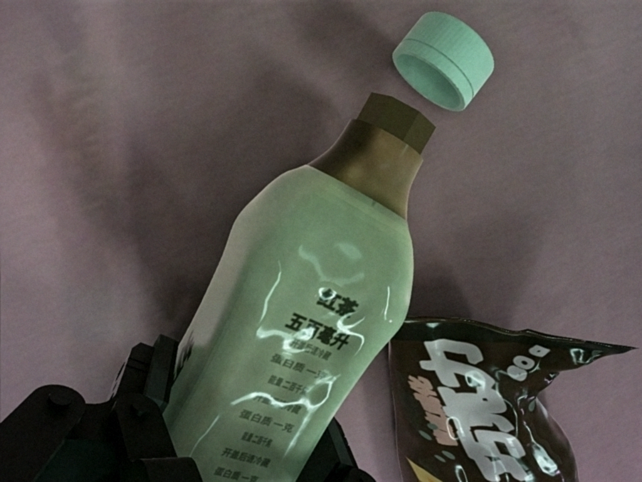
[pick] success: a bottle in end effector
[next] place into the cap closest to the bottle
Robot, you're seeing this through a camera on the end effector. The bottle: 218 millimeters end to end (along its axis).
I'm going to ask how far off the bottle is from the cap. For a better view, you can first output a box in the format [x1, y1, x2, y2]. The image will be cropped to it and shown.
[150, 0, 540, 390]
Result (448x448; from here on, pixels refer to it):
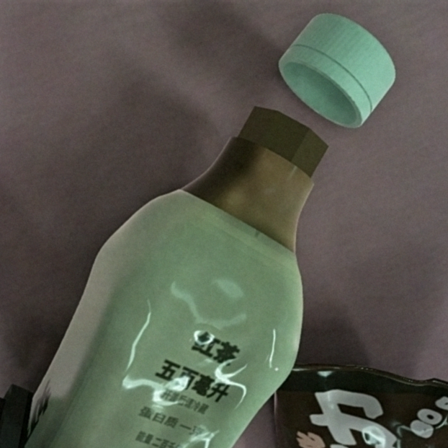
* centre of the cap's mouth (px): [319, 94]
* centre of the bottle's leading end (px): [290, 130]
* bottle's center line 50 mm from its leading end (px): [205, 278]
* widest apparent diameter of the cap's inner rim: 91 px
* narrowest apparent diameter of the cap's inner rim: 31 px
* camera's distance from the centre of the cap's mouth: 16.5 cm
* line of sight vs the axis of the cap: 71°
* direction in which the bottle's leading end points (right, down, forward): [0.49, -0.87, -0.08]
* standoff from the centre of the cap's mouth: 14.6 mm
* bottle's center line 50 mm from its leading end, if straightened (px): [185, 264]

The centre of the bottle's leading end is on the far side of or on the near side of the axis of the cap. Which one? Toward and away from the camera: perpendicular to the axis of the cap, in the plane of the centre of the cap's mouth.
near side

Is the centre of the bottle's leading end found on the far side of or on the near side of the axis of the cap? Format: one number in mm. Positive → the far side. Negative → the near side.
-4.6

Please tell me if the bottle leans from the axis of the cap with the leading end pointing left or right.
left

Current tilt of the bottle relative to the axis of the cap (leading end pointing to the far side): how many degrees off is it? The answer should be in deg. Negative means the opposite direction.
0

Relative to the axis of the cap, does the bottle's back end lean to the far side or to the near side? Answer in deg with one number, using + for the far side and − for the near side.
0
